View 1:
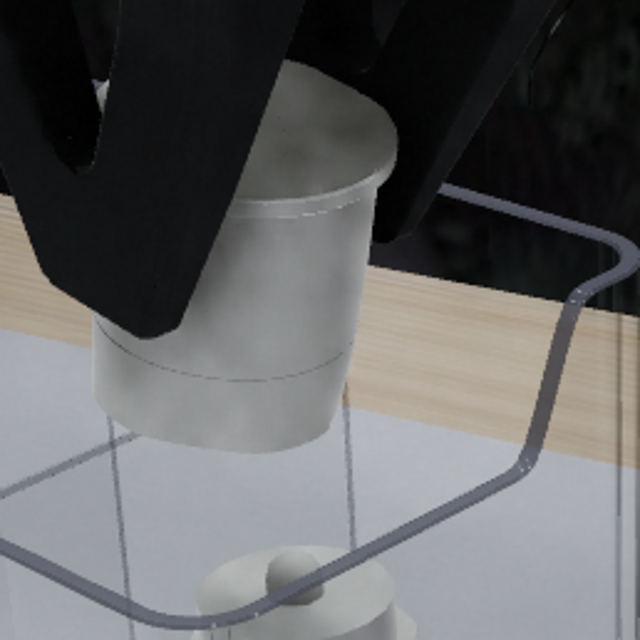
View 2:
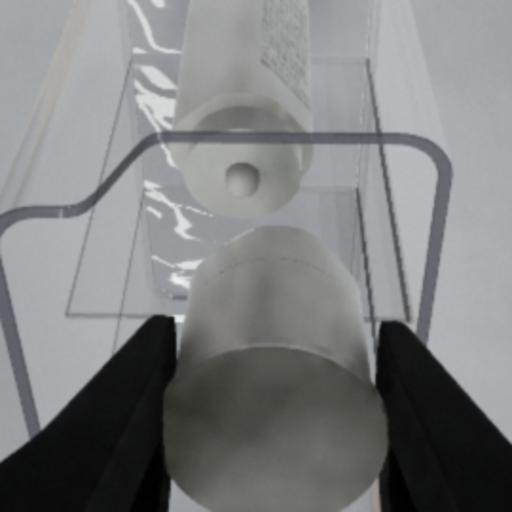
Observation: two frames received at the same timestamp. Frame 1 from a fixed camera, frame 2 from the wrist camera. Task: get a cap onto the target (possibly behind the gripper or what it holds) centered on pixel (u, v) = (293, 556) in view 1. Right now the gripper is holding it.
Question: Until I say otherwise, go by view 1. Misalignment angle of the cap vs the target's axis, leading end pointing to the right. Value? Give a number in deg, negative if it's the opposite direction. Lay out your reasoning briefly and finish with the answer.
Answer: Leading end at (220, 380)
10 mm back along its center line: (228, 286)
If it were straight, that would be at (212, 278)
The difference has a component of 15.9 px to the right
At about 11.21 px/mm, that's 15.9 / 11.21 = 1.4 mm
Its back end leans asin(1.4 / 10) = 8° that way, so its leading end points to the left
So: -8
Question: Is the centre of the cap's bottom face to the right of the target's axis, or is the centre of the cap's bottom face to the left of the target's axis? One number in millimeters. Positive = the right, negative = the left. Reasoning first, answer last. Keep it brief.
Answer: Leading end at (220, 380), target at (293, 556)
Gap along the axis ≈ 19.6 mm
Pushed straight on, it lands at (235, 569)
Its miss has a component of 58.6 px to the left
Scale that way ≈ 10.52 px/mm
Offset = 58.6 / 10.52 = 5.6 mm
So: -5.6
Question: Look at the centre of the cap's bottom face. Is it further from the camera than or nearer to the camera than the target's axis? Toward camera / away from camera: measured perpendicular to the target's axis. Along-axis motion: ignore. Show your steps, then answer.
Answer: View 1: leading end at (220, 380), target at (293, 556)
View 2: leading end at (274, 298), target at (241, 191)
Let g be the gap along the axis, d the offset away from view 1's camera, and s the offset to the right in view 1
s ≈ -5.6 mm
In view 1 it looks 16.5 mm out along the axis: 0.88 g + 0.47 d + 0.01 s = 16.5
In view 2 it looks 5.4 mm across the axis (right is positive): -0.61 d - 0.79 s = 5.4
Solving: g = 19.7 mm, d = -1.6 mm
So: Nearer
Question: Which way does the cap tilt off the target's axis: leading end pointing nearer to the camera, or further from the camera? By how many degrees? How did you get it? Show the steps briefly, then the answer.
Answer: If it were straight, the cap would be seen about 66° from end-on
It's seen about 57° from end-on
Its back end leans 66 - 57 = 9° nearer to the camera, so its leading end points further from the camera
So: Further, 9°
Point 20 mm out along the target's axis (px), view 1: (280, 364)
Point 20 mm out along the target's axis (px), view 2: (236, 288)
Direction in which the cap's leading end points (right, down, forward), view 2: [0.04, -0.36, 0.93]
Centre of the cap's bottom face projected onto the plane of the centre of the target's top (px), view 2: (274, 203)
